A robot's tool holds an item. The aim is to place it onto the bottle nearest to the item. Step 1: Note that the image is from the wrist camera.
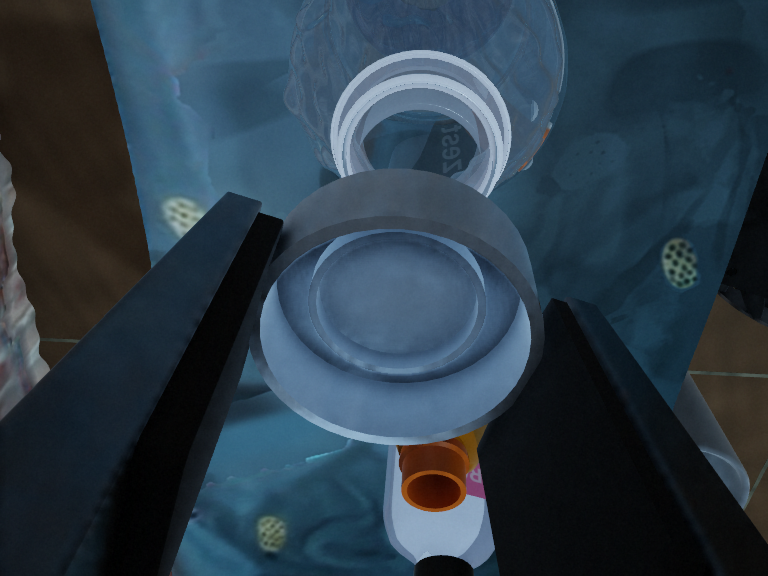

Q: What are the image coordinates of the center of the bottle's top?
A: (418, 171)

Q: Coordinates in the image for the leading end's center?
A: (398, 285)

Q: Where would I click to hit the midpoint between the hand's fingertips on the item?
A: (387, 337)

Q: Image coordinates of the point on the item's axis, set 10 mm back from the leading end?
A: (394, 334)

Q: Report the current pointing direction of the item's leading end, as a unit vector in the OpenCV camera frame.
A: [0.06, -0.58, 0.81]

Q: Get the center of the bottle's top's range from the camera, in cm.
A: 13.5 cm

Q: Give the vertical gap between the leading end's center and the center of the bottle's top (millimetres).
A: 52.3 mm

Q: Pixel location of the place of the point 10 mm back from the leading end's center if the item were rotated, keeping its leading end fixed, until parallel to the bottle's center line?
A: (394, 333)

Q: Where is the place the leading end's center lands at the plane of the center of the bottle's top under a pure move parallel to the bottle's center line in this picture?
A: (411, 132)

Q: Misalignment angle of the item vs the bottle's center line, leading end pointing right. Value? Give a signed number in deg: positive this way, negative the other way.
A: -1

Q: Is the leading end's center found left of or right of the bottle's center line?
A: left

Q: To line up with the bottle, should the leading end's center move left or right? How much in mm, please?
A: right, 1.9 mm

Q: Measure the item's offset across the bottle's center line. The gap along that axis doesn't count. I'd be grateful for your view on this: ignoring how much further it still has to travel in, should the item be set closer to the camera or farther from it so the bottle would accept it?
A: farther

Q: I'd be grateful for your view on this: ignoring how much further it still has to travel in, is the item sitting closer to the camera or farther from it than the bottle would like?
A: closer

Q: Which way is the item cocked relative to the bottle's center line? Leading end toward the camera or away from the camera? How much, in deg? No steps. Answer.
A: 0°
